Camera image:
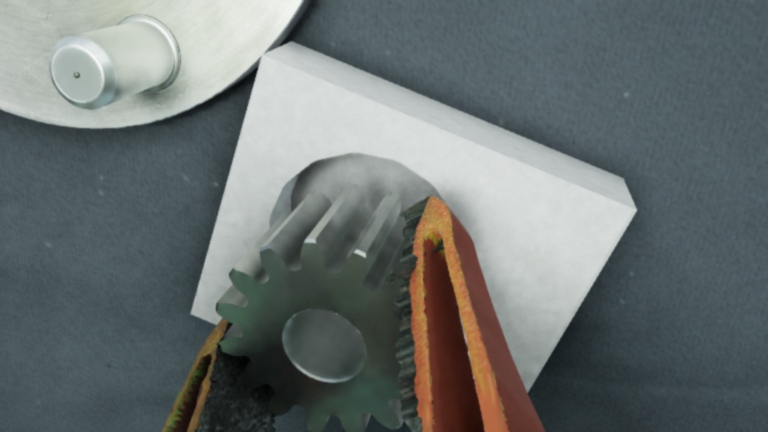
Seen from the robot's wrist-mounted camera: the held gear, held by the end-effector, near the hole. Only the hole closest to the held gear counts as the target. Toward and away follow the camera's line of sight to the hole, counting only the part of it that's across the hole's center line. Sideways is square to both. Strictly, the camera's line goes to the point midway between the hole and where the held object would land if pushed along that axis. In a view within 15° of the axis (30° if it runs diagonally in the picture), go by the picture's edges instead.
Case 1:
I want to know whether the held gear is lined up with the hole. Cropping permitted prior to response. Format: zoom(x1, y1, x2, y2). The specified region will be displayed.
zoom(150, 72, 510, 432)
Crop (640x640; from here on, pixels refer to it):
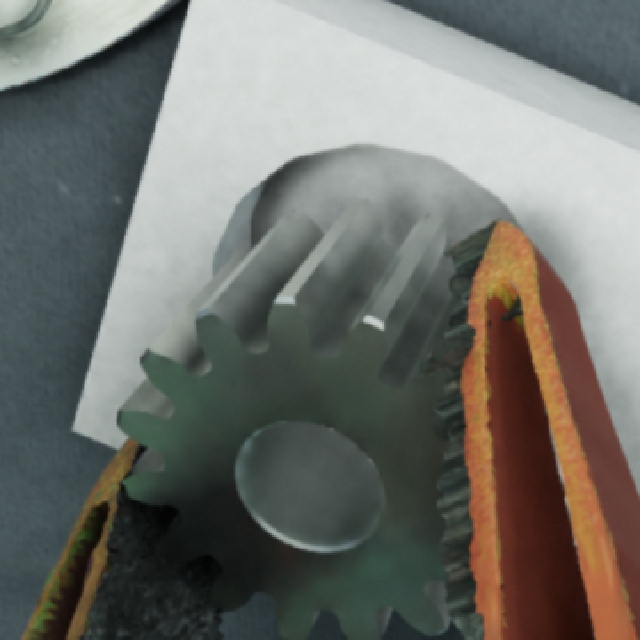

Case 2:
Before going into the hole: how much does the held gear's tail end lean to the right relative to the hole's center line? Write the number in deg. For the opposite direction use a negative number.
-2.2

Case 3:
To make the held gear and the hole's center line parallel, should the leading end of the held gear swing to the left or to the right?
Left

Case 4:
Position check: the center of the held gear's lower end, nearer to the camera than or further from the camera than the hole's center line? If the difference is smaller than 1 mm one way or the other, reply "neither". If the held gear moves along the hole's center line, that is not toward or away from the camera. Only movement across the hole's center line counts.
Further

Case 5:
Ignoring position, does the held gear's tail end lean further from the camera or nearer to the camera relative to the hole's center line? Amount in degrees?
Further, 3.3 degrees

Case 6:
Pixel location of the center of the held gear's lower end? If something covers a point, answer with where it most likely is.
(377, 362)

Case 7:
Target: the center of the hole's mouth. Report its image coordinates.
(377, 311)

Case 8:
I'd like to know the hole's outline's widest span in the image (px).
349 px

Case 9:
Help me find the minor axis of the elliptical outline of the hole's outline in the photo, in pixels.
305 px

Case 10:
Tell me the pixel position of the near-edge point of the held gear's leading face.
(447, 219)

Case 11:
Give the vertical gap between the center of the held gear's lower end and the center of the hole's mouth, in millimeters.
7.1 mm

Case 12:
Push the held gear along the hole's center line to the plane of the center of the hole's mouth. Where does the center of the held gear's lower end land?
(390, 336)

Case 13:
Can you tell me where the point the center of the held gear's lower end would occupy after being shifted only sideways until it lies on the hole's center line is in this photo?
(364, 337)
